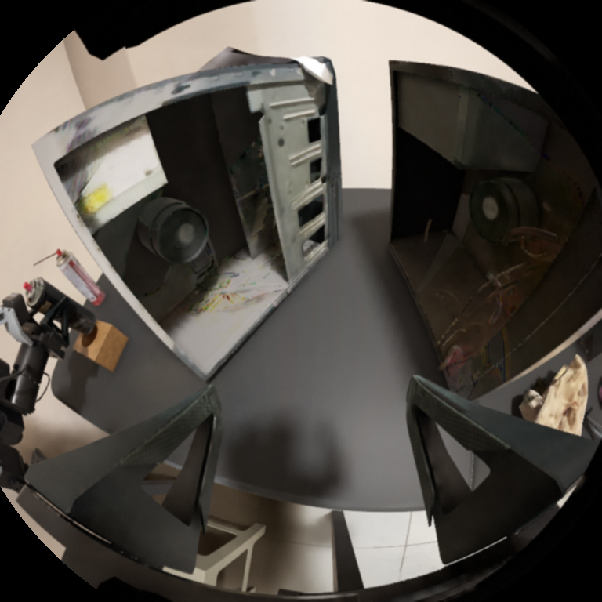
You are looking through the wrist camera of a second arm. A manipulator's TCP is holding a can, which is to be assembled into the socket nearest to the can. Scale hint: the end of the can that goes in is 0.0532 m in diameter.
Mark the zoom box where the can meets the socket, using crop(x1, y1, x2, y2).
crop(10, 240, 160, 390)
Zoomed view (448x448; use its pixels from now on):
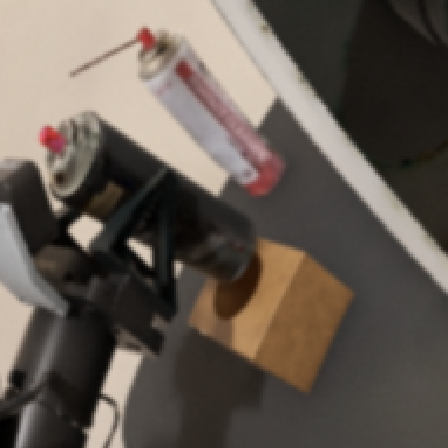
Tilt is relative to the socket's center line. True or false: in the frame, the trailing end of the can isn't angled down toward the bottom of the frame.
False
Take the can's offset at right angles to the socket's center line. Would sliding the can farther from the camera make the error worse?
Yes
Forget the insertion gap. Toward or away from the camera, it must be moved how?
Toward the camera
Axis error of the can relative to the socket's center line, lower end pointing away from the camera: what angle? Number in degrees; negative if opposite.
17
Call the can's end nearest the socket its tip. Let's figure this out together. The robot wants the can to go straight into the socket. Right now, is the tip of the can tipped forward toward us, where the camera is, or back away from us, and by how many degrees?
Back away from us, 17 degrees.
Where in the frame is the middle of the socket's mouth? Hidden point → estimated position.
(236, 284)
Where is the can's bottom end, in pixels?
(229, 247)
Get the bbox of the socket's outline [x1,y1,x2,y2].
[213, 250, 261, 319]
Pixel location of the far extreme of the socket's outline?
(222, 272)
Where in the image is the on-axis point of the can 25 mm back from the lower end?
(209, 235)
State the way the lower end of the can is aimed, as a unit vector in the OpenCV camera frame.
[-0.13, 0.37, 0.92]
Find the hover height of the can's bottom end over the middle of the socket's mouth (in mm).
10
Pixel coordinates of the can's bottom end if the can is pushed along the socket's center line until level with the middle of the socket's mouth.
(239, 254)
